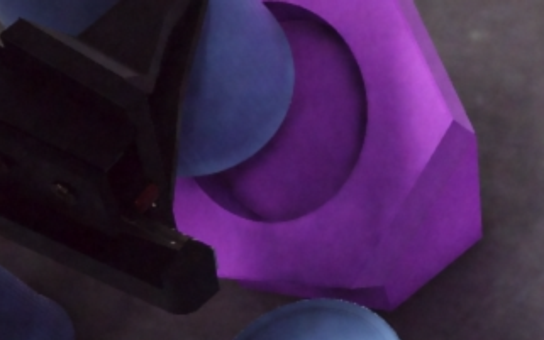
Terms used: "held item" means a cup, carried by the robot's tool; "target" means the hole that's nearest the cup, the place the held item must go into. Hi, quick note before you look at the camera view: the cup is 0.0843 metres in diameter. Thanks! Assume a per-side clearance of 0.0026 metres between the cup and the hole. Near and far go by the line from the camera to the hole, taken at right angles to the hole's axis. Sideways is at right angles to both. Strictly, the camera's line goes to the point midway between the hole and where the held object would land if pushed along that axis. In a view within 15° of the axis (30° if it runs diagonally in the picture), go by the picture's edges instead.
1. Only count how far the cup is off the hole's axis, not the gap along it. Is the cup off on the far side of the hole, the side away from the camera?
Yes
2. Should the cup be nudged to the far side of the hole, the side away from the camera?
No
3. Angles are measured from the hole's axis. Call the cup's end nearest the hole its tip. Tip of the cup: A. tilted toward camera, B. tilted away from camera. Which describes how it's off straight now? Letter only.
B
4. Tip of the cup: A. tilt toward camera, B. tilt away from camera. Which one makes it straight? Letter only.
A
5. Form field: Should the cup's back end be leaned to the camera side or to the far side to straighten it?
The back end should be leaned 13° to the far side.
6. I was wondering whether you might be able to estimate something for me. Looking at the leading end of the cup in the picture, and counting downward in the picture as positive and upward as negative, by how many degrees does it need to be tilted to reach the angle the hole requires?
-18°
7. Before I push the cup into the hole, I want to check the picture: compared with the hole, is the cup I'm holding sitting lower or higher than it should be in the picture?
higher
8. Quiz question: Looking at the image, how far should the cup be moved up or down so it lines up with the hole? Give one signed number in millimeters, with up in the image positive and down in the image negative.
-3.1 mm
